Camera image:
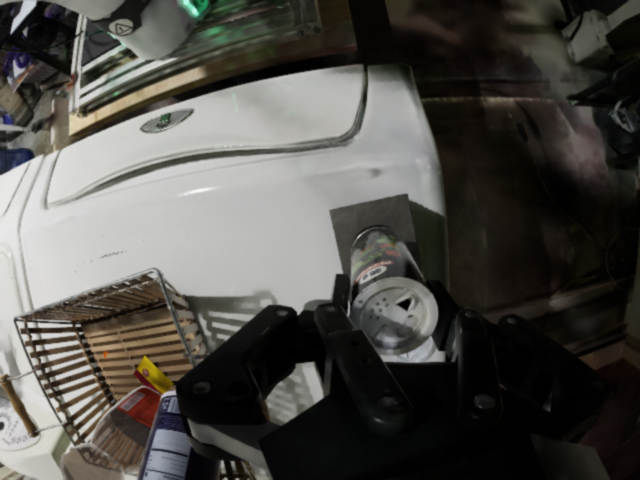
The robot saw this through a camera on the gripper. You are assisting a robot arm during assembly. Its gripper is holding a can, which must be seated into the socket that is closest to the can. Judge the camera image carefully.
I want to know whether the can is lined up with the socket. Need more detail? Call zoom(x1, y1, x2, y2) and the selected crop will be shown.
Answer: zoom(280, 180, 470, 370)
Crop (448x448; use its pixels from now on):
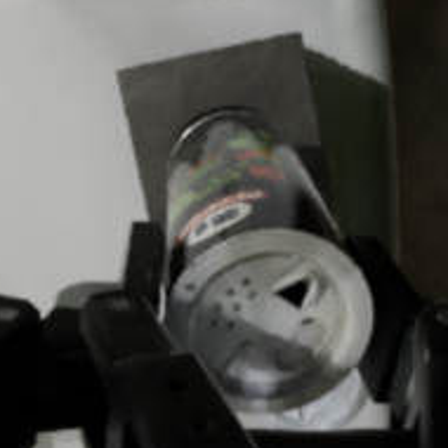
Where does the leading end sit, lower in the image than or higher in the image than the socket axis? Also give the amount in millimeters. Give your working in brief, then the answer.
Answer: Leading end at (233, 175), socket at (230, 169)
Gap along the axis ≈ 30.9 mm
Pushed straight in, it lands at (229, 159)
Its miss has a component of 9.5 px toward the top of the picture
Scale that way ≈ 2.89 px/mm
Offset = 9.5 / 2.89 = 3.3 mm
Final answer: 3.3 mm higher
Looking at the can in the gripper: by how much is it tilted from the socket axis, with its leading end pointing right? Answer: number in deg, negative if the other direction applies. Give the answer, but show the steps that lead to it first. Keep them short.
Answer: Leading end at (233, 175)
50 mm back along its center line: (249, 241)
If it were straight, that would be at (243, 211)
The difference has a component of 7.5 px right
At about 4.2 px/mm, that's 7.5 / 4.2 = 1.8 mm
Its back end leans asin(1.8 / 50) = 2° that way, so its leading end points left
Final answer: -2
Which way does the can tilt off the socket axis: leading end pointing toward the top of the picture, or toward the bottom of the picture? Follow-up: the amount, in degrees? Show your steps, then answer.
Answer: Leading end at (233, 175)
50 mm back along its center line: (249, 241)
If it were straight, that would be at (243, 211)
The difference has a component of 30.5 px toward the bottom of the picture
At about 4.12 px/mm, that's 30.5 / 4.12 = 7.4 mm
Its back end leans asin(7.4 / 50) = 9° that way, so its leading end points toward the top of the picture
Final answer: 9° up
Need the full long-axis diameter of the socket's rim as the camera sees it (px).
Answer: 126
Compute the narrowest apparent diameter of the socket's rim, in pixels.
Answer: 124
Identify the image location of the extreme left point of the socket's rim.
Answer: (167, 168)
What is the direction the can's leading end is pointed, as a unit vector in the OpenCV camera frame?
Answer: [0.10, -0.27, 0.96]
